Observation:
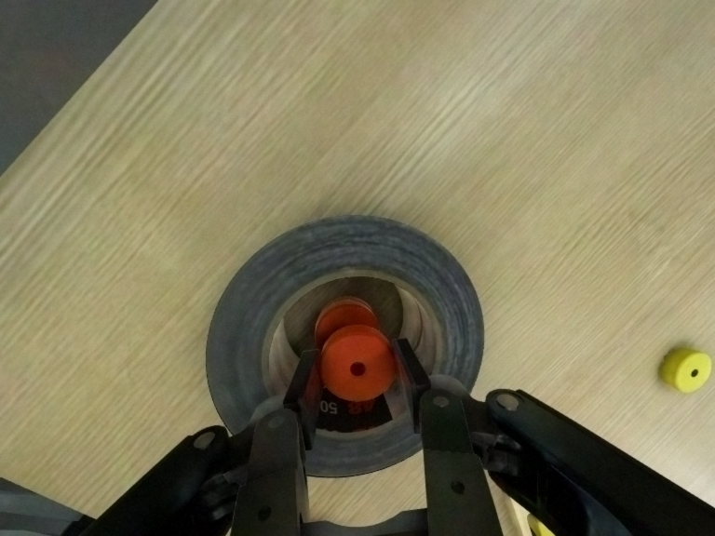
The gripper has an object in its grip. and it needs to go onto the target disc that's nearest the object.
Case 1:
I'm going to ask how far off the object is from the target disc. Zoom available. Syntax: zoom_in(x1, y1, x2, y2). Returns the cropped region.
zoom_in(300, 280, 430, 410)
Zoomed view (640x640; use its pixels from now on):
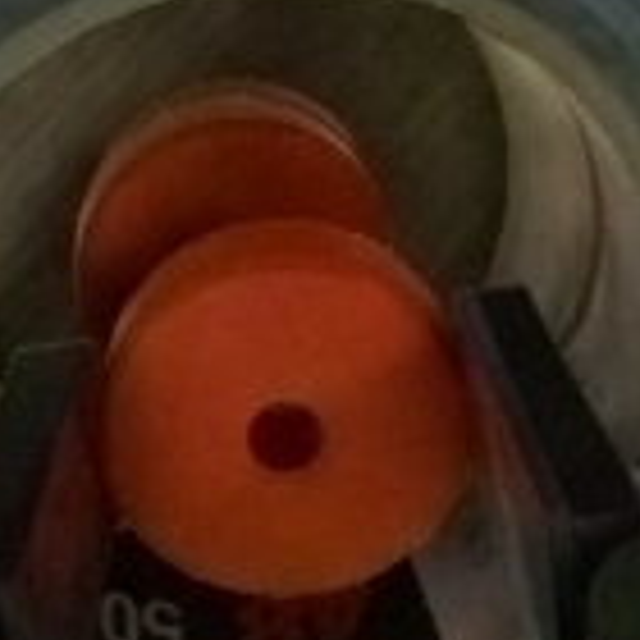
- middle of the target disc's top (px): [238, 275]
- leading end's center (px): [282, 379]
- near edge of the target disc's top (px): [196, 128]
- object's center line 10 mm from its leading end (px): [285, 435]
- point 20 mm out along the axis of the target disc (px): [263, 366]
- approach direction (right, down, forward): [-0.16, -0.18, 0.97]
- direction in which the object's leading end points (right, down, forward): [-0.02, -0.19, 0.98]
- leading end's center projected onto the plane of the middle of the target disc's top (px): [266, 324]

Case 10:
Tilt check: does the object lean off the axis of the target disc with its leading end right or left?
right

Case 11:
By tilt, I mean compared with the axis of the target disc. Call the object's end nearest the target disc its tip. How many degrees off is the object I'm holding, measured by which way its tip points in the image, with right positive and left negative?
8°

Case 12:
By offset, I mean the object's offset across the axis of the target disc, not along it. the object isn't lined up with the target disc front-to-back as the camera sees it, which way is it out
back, away from the camera

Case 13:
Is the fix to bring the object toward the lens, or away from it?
Toward the lens, 6.9 mm.
